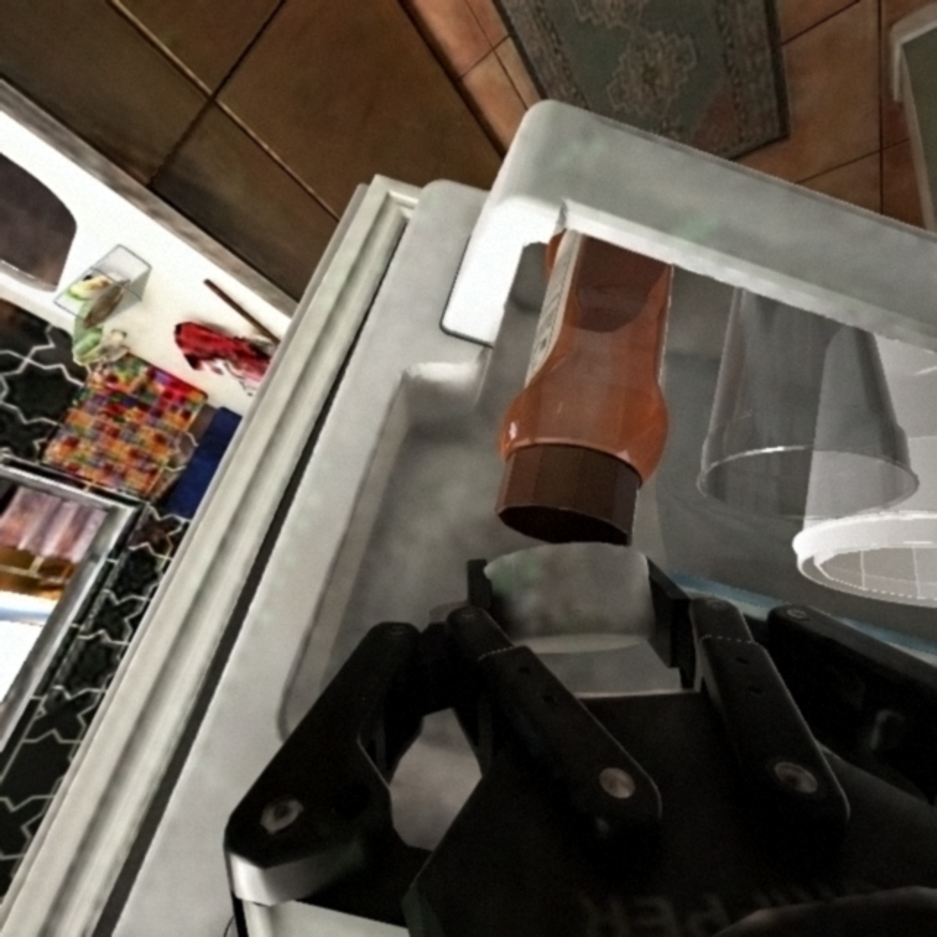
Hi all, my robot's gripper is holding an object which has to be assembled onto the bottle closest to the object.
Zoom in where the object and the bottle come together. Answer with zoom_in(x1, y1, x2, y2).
zoom_in(470, 430, 710, 670)
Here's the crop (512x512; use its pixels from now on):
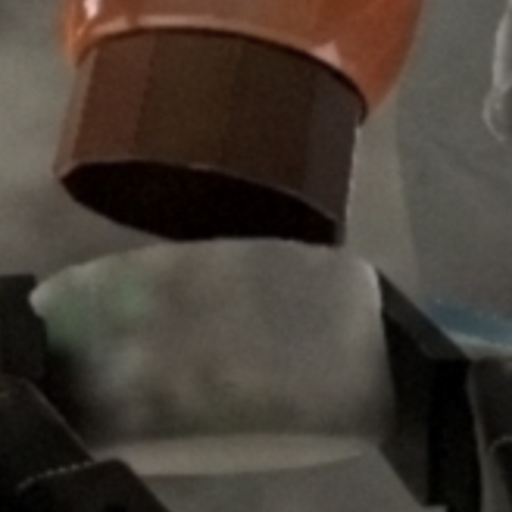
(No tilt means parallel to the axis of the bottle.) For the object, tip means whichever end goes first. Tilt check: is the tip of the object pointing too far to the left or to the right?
left
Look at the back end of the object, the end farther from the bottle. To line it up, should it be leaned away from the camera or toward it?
Away
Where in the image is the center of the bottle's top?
[193, 211]
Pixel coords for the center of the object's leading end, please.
[196, 295]
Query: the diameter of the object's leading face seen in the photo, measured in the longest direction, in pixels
347
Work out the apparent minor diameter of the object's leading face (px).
96
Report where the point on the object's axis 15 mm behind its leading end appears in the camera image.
[209, 392]
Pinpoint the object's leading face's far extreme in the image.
[192, 336]
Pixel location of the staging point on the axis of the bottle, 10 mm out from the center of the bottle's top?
[182, 271]
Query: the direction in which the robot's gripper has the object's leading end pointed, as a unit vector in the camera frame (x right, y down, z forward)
[-0.02, -0.87, 0.49]
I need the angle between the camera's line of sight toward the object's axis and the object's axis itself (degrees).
74
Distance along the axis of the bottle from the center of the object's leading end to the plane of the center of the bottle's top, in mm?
12.8 mm
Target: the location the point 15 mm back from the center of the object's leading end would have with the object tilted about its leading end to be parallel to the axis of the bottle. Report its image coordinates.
[180, 391]
